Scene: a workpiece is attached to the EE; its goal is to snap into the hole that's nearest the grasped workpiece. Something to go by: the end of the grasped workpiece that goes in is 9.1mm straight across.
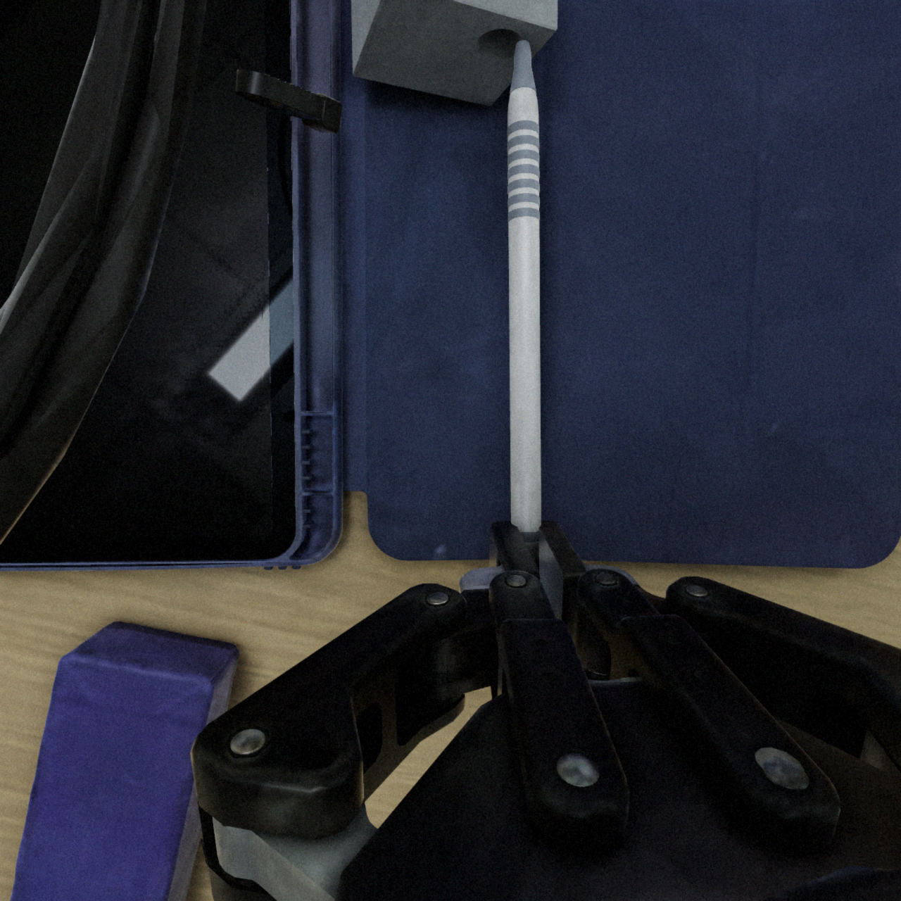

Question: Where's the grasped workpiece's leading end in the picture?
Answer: (522, 42)
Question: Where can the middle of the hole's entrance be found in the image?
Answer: (499, 44)
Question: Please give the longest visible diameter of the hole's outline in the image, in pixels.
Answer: 47 px
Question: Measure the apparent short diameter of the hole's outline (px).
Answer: 30 px
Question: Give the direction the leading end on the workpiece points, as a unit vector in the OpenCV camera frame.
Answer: [-0.02, -1.00, -0.04]
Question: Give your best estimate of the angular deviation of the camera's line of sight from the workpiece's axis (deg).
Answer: 56°
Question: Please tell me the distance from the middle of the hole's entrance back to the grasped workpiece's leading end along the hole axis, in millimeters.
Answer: 2.0 mm
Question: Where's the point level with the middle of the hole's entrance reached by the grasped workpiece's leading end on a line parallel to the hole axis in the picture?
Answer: (522, 35)
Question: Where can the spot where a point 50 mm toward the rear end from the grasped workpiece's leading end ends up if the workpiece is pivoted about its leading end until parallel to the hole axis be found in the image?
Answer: (522, 222)
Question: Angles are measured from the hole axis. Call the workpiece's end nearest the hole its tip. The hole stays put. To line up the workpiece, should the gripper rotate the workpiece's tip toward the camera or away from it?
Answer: Rotate the tip 2° toward the camera.
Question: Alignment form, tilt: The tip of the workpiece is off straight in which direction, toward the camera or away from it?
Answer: The tip is off straight by 2° away from the camera.
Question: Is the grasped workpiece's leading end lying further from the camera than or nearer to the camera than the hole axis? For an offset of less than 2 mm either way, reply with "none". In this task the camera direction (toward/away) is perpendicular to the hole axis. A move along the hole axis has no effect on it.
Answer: nearer
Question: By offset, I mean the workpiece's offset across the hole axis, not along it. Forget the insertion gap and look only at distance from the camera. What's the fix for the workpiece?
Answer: Move it away from the camera.
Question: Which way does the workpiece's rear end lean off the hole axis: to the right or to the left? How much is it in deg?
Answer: right, 1°
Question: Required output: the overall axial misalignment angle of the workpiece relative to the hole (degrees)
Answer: 2°
